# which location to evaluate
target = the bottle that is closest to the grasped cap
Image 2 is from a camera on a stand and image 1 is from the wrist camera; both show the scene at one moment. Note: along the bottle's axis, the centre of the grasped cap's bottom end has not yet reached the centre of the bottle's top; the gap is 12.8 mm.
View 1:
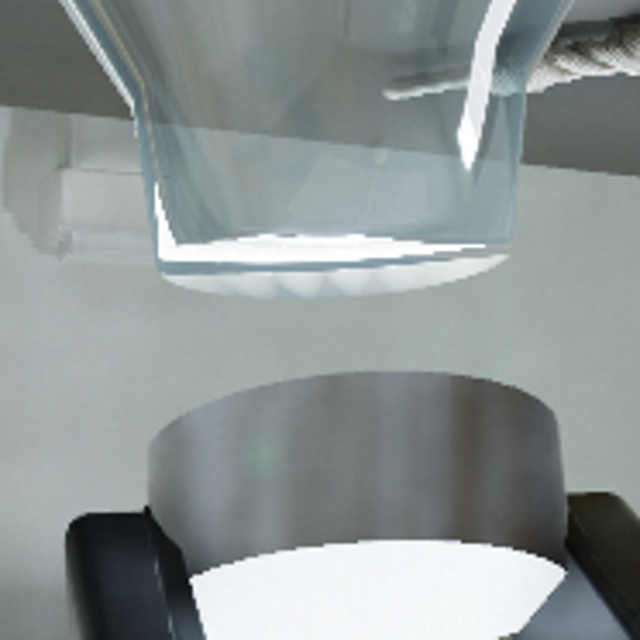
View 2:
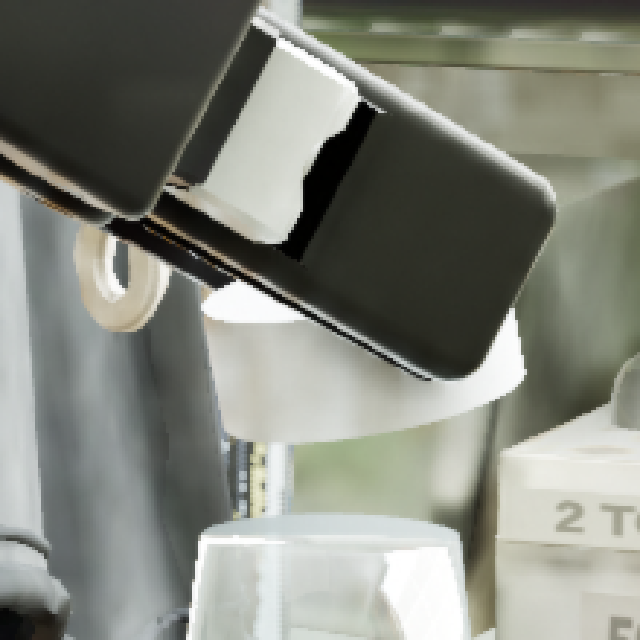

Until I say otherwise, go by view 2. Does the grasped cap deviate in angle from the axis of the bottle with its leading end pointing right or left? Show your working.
Leading end at (374, 399)
10 mm back along its center line: (355, 299)
If it were straight, that would be at (375, 296)
The difference has a component of 19.2 px left
At about 10.35 px/mm, that's 19.2 / 10.35 = 1.9 mm
Its rear end leans asin(1.9 / 10) = 11° that way, so its leading end points right
Answer: Right
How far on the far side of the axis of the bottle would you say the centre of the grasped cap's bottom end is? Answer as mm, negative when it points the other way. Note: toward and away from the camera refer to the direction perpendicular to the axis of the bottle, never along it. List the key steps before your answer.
View 2: leading end at (374, 399), bottle at (329, 535)
View 1: leading end at (349, 448), bottle at (332, 259)
Let g be the gap along the axis, d the offset away from view 2's camera, and s the offset to the right in view 2
s ≈ 4.2 mm
In view 2 it looks 13.2 mm out along the axis: 0.98 g + 0.18 d = 13.2
In view 1 it looks 0.6 mm across the axis (right is positive): 0.86 d - 0.52 s = 0.6
Solving: g = 12.9 mm, d = 3.2 mm
Answer: 3.2
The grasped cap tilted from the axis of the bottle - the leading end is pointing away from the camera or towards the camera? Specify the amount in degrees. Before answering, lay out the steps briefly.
If it were straight, the grasped cap would be seen about 81° from end-on
It's seen about 77° from end-on
Its rear end leans 81 - 77 = 4° towards the camera, so its leading end points away from the camera
Answer: Away, 4°
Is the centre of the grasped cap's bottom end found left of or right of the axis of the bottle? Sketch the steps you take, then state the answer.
Leading end at (374, 399), bottle at (329, 535)
Gap along the axis ≈ 12.8 mm
Pushed straight on, it lands at (373, 530)
Its miss has a component of 43.2 px right
Scale that way ≈ 10.34 px/mm
Offset = 43.2 / 10.34 = 4.2 mm
Answer: Right
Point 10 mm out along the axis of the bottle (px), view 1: (338, 398)
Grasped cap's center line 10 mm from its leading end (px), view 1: (359, 579)
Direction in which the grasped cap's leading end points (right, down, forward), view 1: [-0.01, -0.95, 0.31]
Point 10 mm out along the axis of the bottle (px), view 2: (330, 433)
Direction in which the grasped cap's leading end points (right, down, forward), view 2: [0.17, 0.97, 0.17]
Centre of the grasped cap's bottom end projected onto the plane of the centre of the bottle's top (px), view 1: (342, 276)
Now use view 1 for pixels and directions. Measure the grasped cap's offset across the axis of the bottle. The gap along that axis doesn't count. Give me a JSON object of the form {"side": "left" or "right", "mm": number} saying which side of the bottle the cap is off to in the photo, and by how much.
{"side": "right", "mm": 0.6}
